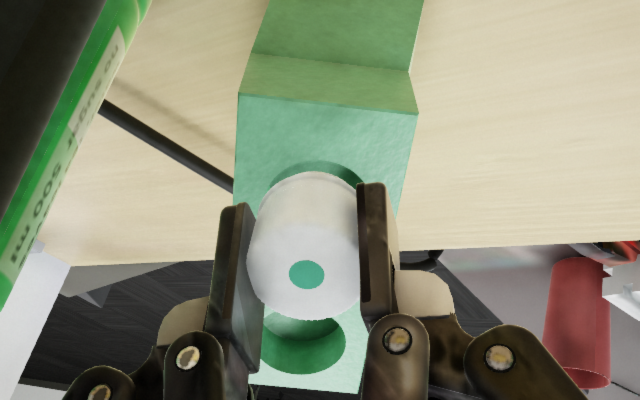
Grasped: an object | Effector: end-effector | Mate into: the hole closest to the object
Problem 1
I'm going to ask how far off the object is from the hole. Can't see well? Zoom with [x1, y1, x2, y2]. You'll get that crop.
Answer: [100, 0, 470, 370]
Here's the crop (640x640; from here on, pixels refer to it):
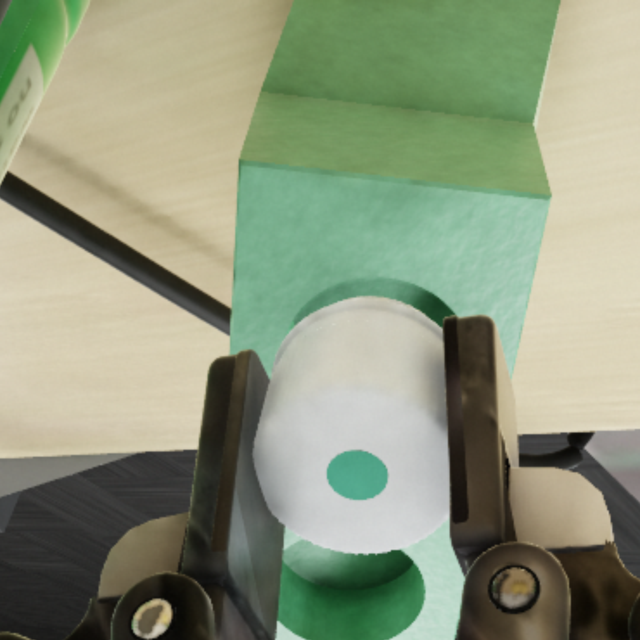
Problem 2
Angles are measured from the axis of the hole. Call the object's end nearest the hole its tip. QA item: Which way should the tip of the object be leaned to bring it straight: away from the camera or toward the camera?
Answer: The tip should be leaned 2° toward the camera.
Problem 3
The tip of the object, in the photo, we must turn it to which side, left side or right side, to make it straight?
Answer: left
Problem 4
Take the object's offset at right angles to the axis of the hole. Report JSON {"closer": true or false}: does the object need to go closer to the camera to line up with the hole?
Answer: {"closer": false}
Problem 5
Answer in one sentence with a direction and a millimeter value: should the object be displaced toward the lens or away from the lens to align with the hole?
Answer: It should be displaced 12 mm away from the lens.
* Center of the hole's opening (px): (376, 358)
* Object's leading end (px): (372, 366)
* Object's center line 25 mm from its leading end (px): (359, 459)
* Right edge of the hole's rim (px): (469, 362)
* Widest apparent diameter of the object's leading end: 160 px
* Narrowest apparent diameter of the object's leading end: 135 px
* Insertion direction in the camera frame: [0.02, -0.54, 0.84]
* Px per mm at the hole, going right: 5.5
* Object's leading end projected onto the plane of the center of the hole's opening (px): (375, 303)
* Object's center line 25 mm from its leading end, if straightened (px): (368, 465)
